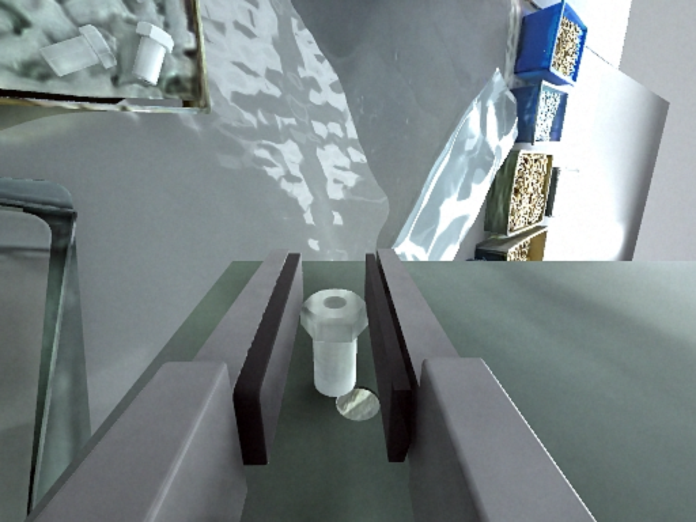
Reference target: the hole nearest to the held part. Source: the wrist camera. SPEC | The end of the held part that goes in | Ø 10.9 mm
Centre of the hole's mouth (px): (358, 402)
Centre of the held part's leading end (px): (335, 382)
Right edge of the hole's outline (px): (380, 402)
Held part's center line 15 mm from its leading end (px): (334, 336)
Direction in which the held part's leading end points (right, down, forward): [-0.01, 0.92, 0.40]
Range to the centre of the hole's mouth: 9.2 cm
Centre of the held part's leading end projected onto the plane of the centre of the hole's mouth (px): (335, 388)
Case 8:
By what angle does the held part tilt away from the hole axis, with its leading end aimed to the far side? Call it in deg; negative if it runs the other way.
0
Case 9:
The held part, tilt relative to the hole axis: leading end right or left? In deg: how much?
Left, 1°
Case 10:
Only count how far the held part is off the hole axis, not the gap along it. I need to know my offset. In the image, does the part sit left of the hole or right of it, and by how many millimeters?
Left of it, 6.1 mm
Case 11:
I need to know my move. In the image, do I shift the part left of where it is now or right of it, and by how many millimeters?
Right of it, 6.1 mm
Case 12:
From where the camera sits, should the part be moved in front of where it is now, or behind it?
in front
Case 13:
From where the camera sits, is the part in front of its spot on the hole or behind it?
behind
